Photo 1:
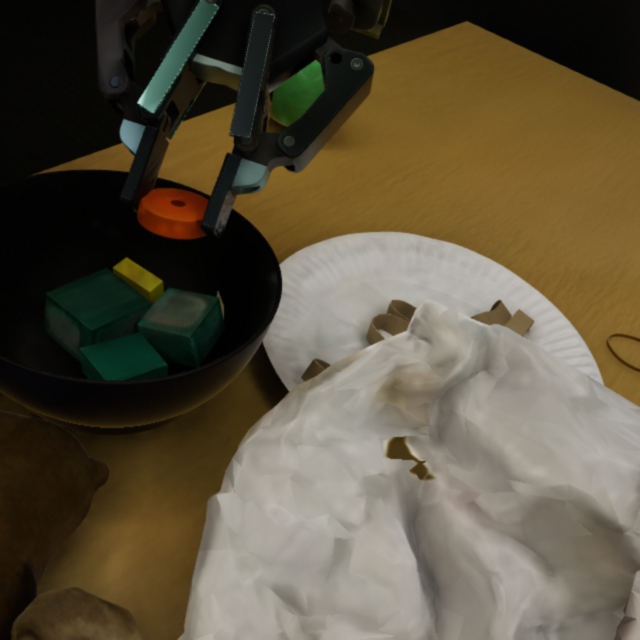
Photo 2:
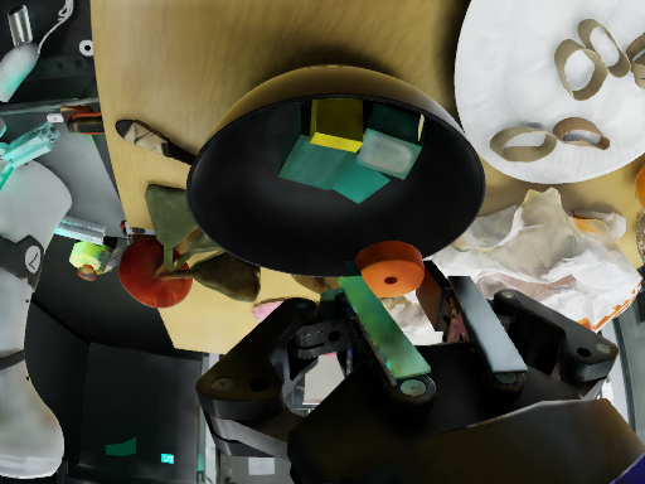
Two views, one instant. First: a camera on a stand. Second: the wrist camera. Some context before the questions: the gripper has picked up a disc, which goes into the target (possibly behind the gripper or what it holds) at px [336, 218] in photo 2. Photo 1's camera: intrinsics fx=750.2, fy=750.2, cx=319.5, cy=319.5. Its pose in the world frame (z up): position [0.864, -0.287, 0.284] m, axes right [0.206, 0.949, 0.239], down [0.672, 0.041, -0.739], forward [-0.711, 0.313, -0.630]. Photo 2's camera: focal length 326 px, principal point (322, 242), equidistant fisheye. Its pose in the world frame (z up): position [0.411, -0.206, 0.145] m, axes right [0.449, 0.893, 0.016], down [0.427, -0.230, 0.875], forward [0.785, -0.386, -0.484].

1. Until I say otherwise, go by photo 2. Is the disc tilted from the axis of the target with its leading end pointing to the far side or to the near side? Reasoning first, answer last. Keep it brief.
If it were straight, the disc would be seen about 65° from end-on
It's seen about 56° from end-on
Its back end leans 65 - 56 = 9° to the near side, so its leading end points to the far side
=> far side
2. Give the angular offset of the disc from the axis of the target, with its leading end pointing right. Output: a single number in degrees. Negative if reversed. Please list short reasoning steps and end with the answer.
Leading end at (388, 262)
10 mm back along its center line: (389, 278)
If it were straight, that would be at (390, 280)
The difference has a component of 0.5 px left
At about 1.97 px/mm, that's 0.5 / 1.97 = 0.3 mm
Its back end leans asin(0.3 / 10) = 2° that way, so its leading end points right
=> +2
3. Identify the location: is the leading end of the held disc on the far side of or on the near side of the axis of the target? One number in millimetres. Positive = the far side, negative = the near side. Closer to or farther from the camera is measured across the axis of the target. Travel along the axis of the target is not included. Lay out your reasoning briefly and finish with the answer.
Photo 2: leading end at (388, 262), target at (336, 218)
Photo 1: leading end at (174, 222), target at (115, 261)
Let g be the gap along the axis, d the offset away from photo 2's camera, and s the offset to the right in photo 2
s ≈ 26.1 mm
In photo 2 it looks 23.7 mm out along the axis: 0.84 g + 0.54 d - 0.05 s = 23.7
In photo 1 it looks 21.3 mm out along the axis: 0.79 g - 0.59 d - 0.16 s = 21.3
Solving: g = 30.9 mm, d = -1.8 mm
=> -1.8
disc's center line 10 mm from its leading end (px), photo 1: (177, 204)
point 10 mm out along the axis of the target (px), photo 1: (117, 245)
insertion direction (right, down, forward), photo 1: [-0.24, 0.74, 0.63]
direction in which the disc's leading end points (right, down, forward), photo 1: [-0.23, 0.84, 0.50]
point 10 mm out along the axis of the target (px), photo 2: (336, 233)
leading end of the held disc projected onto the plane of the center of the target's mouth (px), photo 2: (381, 212)
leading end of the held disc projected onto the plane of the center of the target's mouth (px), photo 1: (167, 272)
